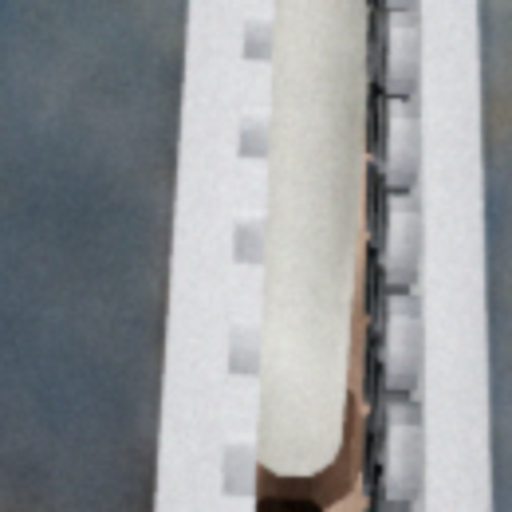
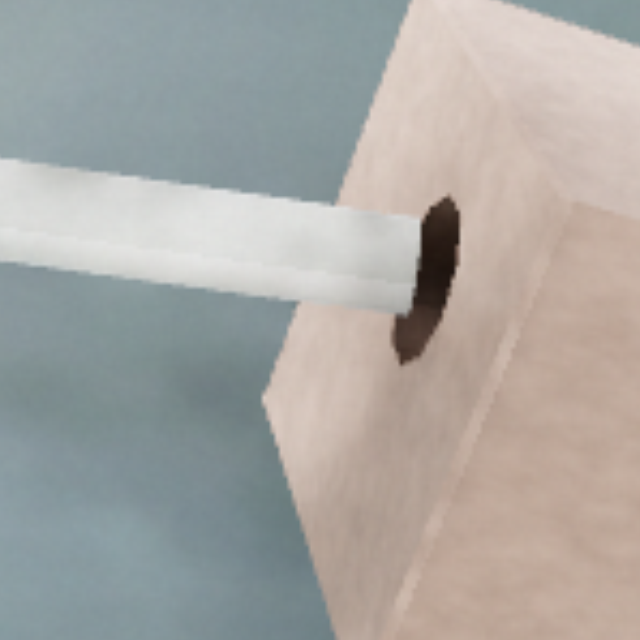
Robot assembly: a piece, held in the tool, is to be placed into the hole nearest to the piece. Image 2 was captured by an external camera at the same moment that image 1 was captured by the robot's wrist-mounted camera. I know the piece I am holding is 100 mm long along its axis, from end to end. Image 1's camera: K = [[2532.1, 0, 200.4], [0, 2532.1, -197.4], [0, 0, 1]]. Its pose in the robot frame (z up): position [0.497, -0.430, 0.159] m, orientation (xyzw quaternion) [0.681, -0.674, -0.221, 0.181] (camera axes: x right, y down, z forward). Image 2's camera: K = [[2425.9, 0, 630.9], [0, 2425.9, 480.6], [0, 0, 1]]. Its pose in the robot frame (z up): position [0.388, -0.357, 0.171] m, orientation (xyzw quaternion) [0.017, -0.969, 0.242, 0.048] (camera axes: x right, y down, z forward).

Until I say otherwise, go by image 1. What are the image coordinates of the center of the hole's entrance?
(286, 438)
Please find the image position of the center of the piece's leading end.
(294, 438)
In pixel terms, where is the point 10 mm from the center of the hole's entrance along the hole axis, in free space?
(286, 368)
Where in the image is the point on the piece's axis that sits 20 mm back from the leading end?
(307, 198)
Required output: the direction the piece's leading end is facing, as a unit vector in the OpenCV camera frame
[-0.01, 0.78, 0.63]
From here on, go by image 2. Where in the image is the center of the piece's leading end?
(414, 267)
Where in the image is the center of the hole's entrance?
(425, 280)
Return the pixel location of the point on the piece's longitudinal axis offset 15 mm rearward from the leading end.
(136, 228)
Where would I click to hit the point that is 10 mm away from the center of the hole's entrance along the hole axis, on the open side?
(251, 232)
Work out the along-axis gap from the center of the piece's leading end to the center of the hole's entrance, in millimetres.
1 mm
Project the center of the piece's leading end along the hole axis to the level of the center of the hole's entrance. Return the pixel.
(427, 271)
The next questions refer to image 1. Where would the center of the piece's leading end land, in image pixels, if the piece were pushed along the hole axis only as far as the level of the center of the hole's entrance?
(294, 443)
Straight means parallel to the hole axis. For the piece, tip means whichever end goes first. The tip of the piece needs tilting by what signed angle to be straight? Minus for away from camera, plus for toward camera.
-16°
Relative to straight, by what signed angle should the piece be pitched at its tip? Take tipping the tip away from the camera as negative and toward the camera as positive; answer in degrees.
-16°
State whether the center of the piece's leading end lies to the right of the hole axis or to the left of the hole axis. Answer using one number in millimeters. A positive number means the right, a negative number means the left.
0
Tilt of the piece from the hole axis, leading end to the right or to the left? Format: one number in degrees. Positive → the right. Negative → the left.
-2
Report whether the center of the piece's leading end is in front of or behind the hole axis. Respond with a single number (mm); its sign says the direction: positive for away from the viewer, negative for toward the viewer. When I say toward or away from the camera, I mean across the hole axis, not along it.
0
